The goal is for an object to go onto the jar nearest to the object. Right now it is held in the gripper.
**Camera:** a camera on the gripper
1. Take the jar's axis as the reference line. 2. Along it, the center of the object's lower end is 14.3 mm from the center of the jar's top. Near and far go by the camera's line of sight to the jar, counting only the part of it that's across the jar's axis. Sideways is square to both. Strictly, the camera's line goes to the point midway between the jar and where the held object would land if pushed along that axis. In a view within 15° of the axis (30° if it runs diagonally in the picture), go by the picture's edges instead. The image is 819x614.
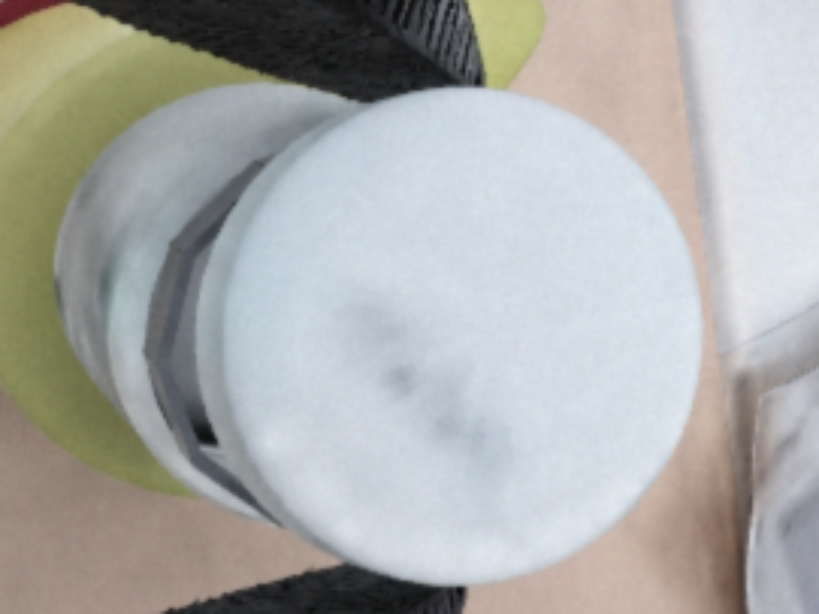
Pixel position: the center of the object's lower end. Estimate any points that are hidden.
[457, 334]
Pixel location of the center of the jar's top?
[384, 341]
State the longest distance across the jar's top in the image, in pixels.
422
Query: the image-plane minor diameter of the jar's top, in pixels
380
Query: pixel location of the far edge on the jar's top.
[538, 431]
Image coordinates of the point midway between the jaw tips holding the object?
[462, 334]
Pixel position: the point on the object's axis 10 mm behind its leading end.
[491, 335]
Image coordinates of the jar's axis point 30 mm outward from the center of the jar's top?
[475, 399]
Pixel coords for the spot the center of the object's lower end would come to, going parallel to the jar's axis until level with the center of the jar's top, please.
[415, 310]
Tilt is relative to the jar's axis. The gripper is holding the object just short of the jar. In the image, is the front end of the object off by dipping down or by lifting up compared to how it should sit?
down
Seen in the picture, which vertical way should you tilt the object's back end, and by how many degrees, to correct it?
Down, 11°
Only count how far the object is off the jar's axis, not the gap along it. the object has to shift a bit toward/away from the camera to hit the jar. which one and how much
toward, 1.1 mm
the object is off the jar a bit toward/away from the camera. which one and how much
away, 1.1 mm
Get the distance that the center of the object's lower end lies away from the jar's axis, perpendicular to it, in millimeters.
5.5
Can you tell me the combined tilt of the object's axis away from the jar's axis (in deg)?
12
